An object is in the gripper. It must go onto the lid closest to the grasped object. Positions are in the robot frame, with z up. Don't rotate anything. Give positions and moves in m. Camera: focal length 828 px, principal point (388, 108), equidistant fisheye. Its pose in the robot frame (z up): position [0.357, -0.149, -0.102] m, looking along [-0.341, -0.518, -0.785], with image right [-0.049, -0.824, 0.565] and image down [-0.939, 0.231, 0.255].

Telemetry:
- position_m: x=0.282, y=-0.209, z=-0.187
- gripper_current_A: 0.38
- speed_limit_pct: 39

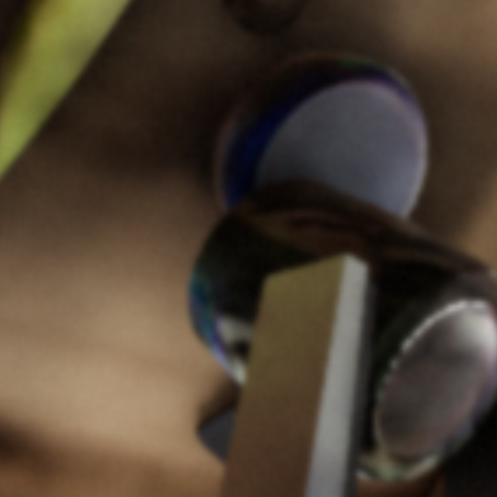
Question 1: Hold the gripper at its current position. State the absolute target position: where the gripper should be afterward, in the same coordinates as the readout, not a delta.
x=0.282, y=-0.209, z=-0.187
